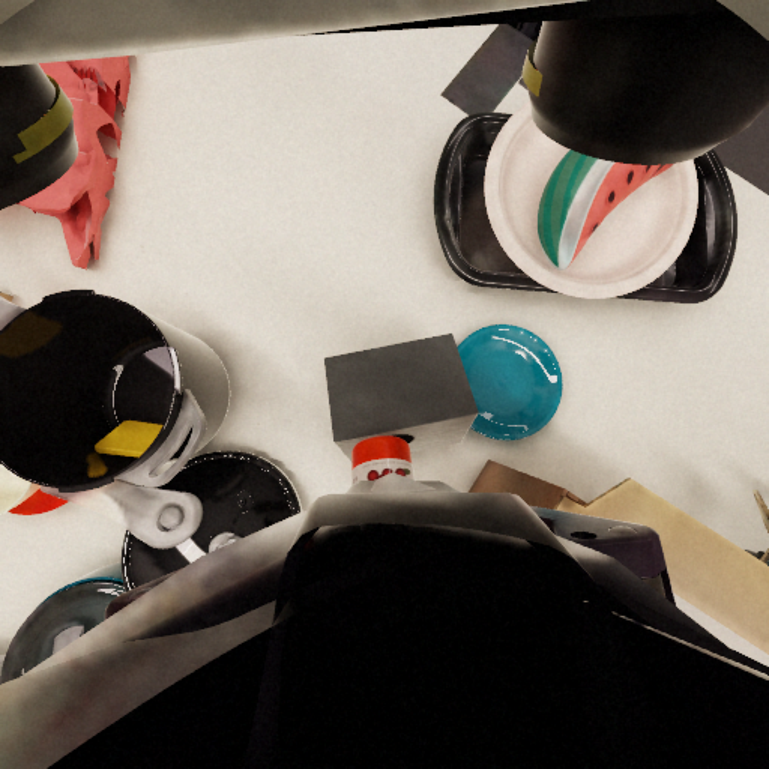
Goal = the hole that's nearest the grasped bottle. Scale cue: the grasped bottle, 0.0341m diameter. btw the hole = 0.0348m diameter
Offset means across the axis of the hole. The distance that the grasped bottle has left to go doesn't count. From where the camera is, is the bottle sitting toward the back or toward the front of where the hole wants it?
front

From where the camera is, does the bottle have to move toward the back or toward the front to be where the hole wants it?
back

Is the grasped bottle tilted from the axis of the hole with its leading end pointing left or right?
right

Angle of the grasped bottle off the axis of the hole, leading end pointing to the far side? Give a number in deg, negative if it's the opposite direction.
10

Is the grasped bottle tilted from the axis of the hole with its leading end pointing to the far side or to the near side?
far side
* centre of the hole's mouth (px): (387, 443)
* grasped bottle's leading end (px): (380, 446)
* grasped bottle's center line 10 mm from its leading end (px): (381, 462)
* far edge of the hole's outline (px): (388, 449)
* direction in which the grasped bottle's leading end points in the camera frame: [-0.10, -0.82, 0.57]
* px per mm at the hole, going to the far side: 0.4
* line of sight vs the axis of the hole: 76 degrees
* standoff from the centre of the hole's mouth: 6 mm
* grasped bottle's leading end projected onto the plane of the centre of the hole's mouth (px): (378, 436)
